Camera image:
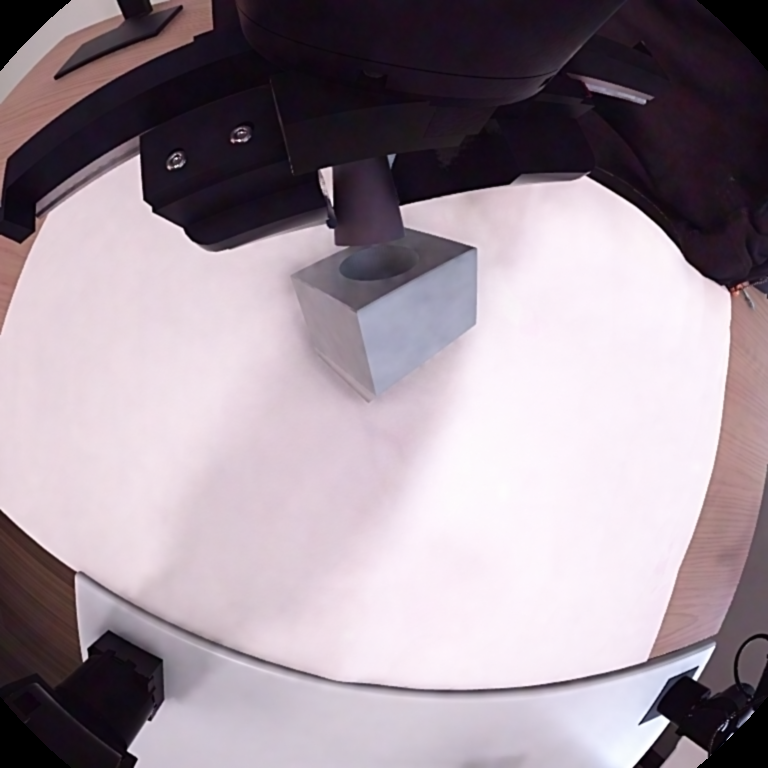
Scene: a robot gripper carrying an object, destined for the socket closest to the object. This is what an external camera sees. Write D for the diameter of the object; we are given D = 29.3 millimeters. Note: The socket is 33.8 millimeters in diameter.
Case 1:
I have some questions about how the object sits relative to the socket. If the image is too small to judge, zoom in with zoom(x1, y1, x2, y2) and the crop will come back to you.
zoom(260, 130, 450, 320)
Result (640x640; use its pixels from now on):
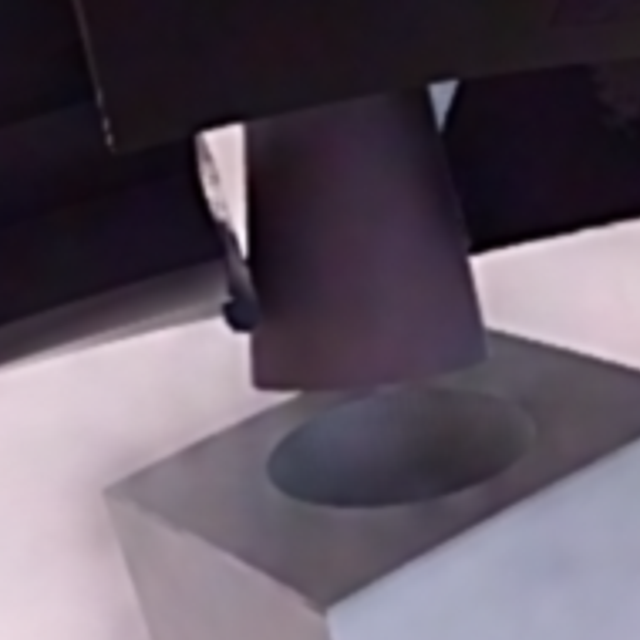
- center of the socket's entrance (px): (399,442)
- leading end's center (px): (370,366)
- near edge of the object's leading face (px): (374,386)
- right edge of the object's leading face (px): (490,353)
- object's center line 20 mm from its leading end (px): (350,207)
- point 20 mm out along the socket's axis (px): (373,293)
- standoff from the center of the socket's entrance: 10.2 mm
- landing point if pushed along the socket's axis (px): (383,439)

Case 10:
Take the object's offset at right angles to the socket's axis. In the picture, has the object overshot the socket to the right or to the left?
It has overshot to the left.

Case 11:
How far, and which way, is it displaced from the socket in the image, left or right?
1.9 mm left

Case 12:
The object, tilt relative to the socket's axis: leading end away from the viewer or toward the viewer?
toward

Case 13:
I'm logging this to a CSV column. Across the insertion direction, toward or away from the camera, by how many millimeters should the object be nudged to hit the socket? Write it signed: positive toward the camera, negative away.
1.7

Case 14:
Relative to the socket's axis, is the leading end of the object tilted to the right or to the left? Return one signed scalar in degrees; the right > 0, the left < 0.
-3

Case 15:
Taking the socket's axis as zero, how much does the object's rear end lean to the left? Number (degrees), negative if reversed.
-3
